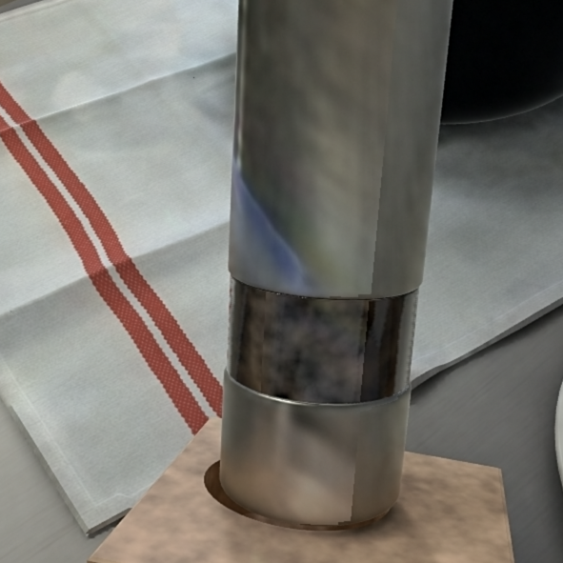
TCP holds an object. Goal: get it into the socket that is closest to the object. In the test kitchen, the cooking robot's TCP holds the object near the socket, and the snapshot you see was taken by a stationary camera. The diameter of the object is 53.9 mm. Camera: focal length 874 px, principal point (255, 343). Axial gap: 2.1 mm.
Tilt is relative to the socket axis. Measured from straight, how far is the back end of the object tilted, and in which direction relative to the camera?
3°, toward the camera

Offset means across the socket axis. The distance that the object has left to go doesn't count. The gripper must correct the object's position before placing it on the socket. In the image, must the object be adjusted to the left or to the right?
To the left

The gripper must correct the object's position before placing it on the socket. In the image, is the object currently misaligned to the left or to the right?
To the right
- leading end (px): (309, 484)
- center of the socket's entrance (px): (297, 486)
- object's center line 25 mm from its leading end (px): (314, 406)
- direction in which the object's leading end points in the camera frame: [-0.05, 0.95, 0.30]
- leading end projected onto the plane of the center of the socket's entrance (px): (308, 490)
